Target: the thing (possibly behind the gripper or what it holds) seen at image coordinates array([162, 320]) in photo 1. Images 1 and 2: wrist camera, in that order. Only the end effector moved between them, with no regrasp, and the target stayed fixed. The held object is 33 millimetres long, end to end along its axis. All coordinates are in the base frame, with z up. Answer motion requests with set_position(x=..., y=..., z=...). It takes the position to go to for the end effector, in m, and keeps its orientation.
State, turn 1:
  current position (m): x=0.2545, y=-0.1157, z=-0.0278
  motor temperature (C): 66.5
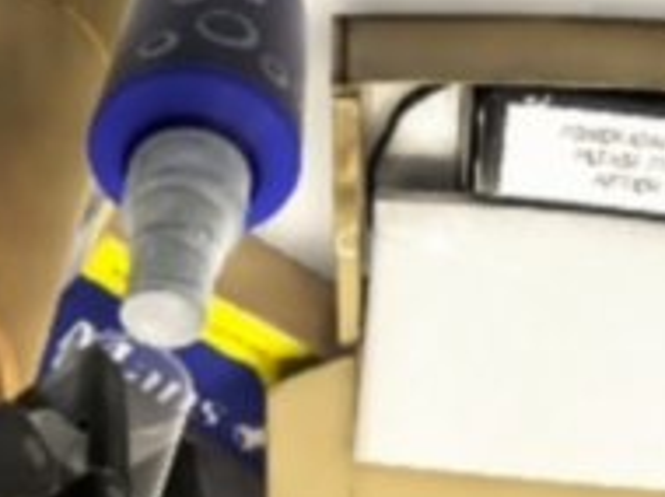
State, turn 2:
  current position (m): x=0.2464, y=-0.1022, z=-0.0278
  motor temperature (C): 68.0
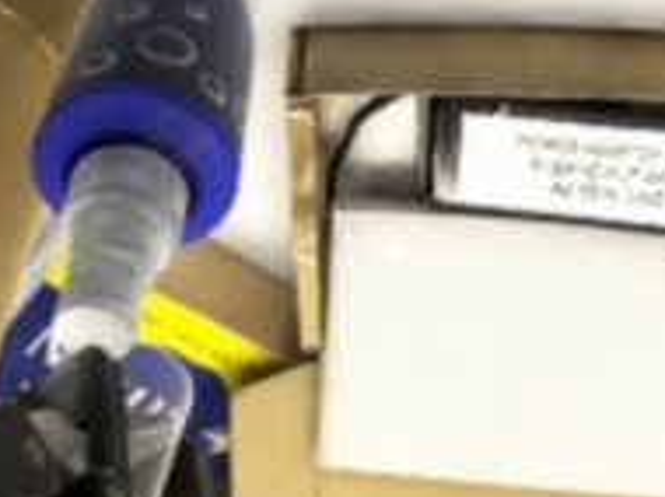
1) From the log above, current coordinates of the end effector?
x=0.2464, y=-0.1022, z=-0.0278
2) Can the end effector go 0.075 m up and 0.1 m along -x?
set_position(x=0.1464, y=-0.1022, z=0.0472)
